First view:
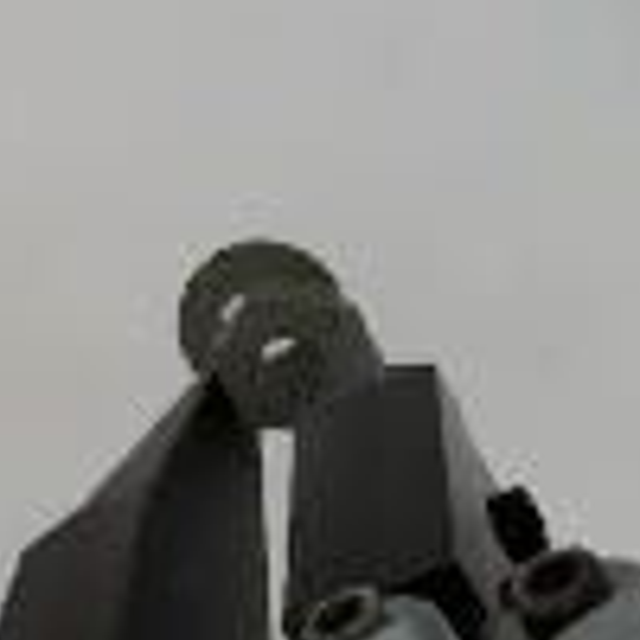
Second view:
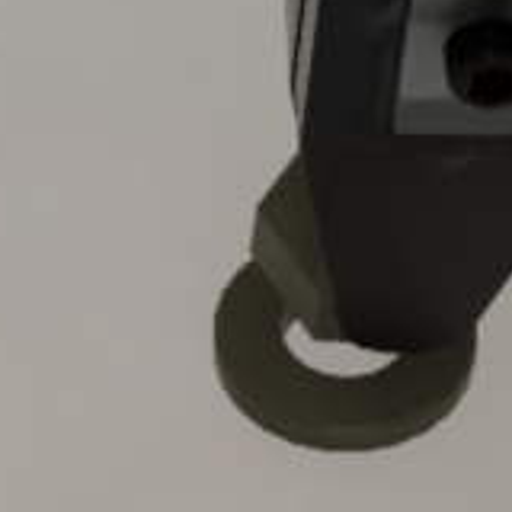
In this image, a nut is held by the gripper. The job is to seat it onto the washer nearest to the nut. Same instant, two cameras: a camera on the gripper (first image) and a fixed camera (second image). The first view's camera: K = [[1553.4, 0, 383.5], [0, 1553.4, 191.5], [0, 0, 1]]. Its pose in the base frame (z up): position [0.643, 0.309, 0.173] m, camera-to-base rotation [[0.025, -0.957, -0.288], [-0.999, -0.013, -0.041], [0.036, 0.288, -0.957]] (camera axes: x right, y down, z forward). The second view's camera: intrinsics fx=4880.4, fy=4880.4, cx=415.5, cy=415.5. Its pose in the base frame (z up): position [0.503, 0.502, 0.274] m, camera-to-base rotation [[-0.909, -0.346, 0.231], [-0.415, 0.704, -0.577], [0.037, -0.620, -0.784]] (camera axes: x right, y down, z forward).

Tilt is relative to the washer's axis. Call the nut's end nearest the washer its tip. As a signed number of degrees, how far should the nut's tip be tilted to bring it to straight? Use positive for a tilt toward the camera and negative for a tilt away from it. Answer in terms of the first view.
-6°
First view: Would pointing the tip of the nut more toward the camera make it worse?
Yes
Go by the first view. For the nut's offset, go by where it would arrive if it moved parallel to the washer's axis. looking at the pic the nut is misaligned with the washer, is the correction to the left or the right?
to the left
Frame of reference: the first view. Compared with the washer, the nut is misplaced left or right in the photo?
Right
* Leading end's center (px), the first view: [292, 341]
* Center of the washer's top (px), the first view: [262, 327]
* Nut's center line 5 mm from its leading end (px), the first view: [290, 365]
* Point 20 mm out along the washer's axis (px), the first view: [253, 410]
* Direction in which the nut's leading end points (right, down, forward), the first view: [-0.03, -0.38, 0.92]
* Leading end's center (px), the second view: [370, 265]
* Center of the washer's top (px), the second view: [345, 326]
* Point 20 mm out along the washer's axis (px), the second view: [353, 124]
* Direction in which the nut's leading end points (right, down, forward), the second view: [-0.12, 0.58, 0.81]
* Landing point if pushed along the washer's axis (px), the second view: [369, 295]
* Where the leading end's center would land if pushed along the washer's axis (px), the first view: [292, 330]
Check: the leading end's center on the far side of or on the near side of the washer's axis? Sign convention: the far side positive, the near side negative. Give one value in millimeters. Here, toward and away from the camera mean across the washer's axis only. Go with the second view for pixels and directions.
3
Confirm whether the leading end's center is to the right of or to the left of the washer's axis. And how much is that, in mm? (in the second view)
Right, 1 mm
